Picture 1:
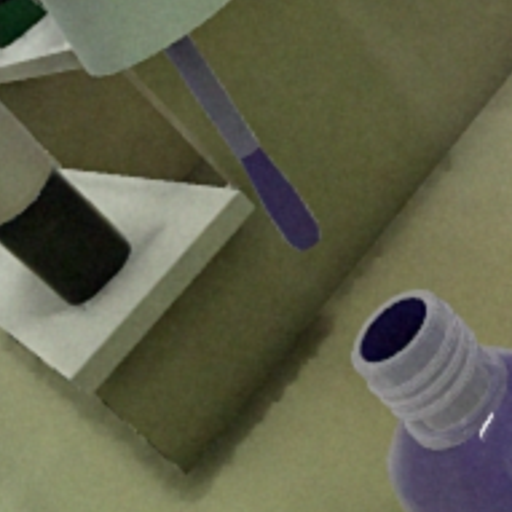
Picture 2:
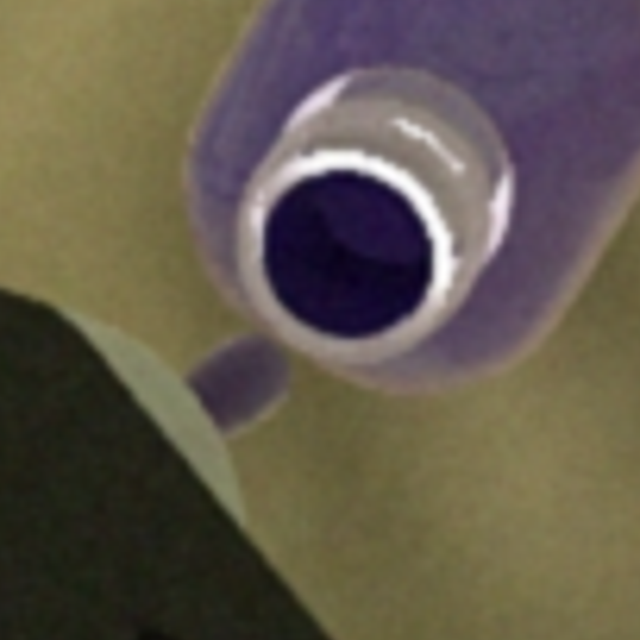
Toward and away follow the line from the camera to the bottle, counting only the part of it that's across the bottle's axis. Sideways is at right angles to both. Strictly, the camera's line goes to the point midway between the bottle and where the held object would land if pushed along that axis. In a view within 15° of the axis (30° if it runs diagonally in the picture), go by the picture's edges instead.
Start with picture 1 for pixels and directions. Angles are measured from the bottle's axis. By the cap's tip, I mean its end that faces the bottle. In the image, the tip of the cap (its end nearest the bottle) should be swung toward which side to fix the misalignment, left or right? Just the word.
right
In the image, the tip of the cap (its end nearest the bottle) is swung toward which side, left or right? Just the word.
left
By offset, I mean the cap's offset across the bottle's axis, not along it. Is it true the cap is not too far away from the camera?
No
